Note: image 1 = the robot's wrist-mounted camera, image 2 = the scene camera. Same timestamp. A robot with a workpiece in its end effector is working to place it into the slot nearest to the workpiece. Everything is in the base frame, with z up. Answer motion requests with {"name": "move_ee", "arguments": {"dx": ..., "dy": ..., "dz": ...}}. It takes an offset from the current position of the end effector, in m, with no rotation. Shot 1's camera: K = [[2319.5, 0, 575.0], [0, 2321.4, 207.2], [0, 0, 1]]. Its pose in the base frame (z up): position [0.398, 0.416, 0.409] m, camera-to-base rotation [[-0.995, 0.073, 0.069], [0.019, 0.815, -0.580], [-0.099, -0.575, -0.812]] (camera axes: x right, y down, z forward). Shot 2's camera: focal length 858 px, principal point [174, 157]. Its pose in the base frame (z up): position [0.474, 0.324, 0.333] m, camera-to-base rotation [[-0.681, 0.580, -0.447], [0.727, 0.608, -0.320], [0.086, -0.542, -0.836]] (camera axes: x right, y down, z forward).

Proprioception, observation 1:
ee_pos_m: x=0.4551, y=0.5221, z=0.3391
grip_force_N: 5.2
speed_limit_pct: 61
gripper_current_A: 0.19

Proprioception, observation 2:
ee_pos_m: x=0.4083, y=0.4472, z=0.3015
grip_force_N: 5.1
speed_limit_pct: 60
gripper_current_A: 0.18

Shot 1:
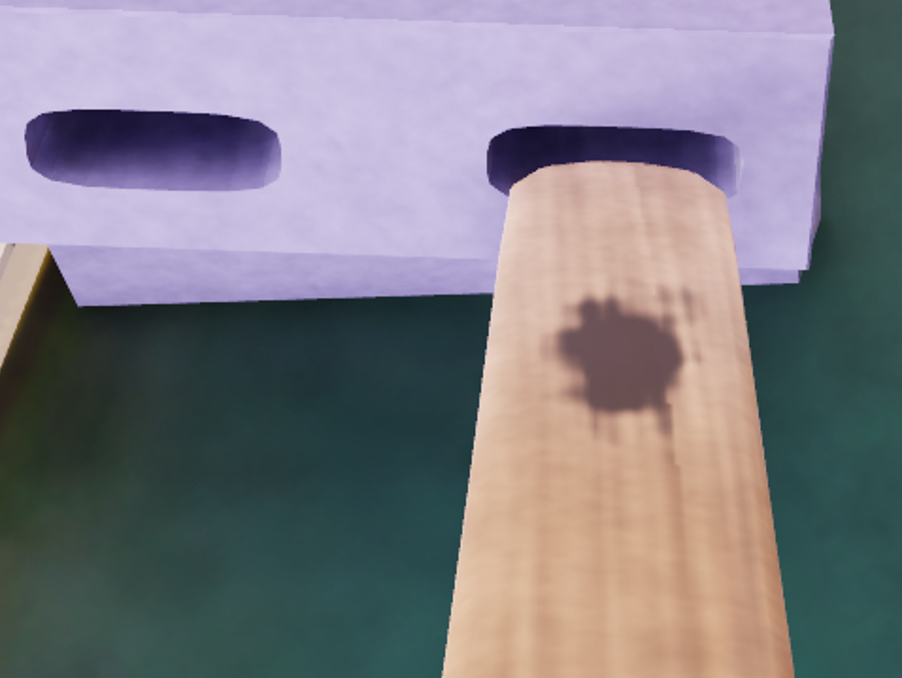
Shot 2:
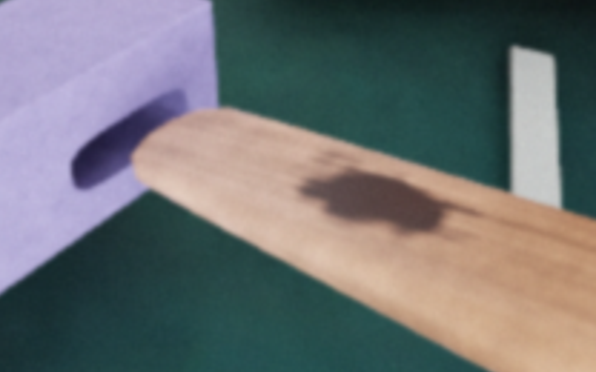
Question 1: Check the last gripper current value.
0.18 A
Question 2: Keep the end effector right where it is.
{"name": "move_ee", "arguments": {"dx": 0.0000, "dy": 0.0000, "dz": 0.0000}}
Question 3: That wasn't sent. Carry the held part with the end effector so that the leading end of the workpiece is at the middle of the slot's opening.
{"name": "move_ee", "arguments": {"dx": 0.0008, "dy": -0.0050, "dz": -0.0063}}
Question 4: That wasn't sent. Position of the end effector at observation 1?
x=0.4551, y=0.5221, z=0.3391
